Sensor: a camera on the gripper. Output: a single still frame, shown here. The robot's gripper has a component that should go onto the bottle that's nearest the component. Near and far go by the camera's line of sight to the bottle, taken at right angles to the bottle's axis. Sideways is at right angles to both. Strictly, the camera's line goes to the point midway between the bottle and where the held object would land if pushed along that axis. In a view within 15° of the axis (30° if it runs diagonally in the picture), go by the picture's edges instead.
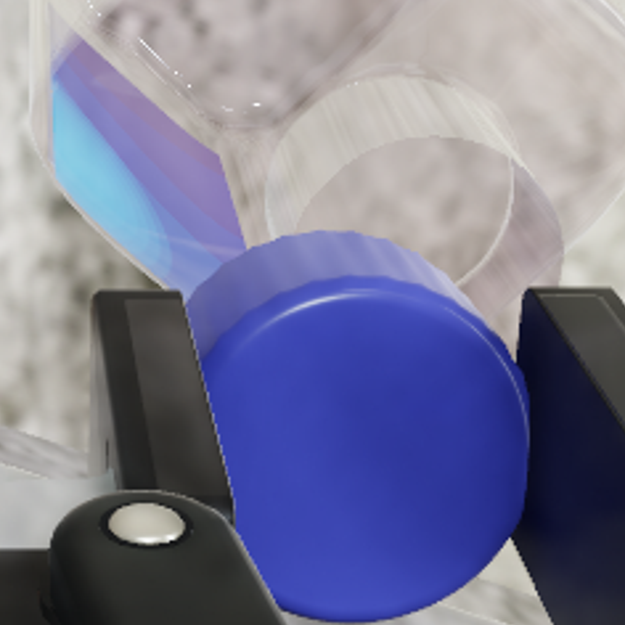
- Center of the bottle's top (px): [424, 266]
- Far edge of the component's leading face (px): [389, 547]
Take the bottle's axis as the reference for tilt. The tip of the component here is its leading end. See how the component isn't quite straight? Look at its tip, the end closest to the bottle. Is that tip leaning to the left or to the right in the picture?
Left
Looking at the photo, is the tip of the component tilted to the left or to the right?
To the left.
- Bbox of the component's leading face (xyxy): [152, 230, 495, 560]
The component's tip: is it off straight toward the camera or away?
Away, by 6°.
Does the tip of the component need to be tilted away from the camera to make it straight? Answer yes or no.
no
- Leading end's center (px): [323, 398]
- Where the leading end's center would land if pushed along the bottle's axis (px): [306, 346]
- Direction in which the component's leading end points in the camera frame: [0.01, -0.19, 0.98]
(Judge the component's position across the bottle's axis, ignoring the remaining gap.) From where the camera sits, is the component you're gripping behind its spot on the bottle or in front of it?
Behind
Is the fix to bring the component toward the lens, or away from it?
Toward the lens, 3.1 mm.
